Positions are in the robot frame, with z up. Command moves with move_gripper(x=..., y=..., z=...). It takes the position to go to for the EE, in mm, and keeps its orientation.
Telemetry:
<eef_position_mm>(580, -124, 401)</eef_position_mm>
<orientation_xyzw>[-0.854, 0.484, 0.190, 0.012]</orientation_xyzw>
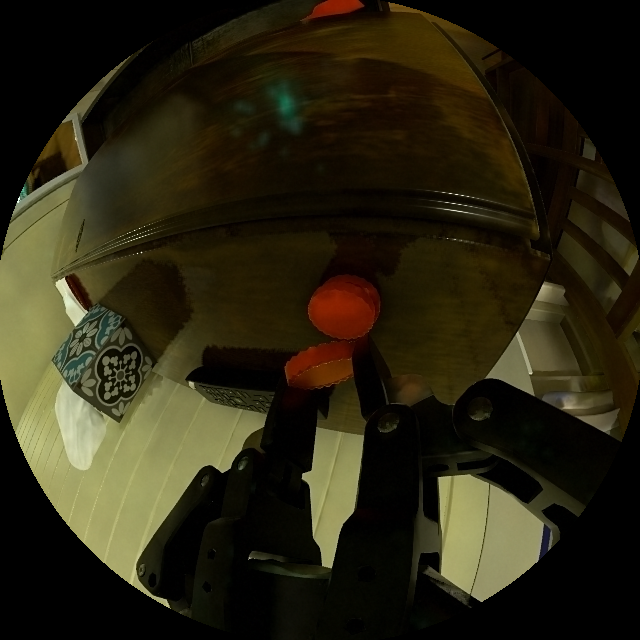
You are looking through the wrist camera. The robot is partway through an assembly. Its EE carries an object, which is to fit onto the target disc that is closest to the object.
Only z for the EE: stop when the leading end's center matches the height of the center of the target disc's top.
move_gripper(x=580, y=-124, z=376)
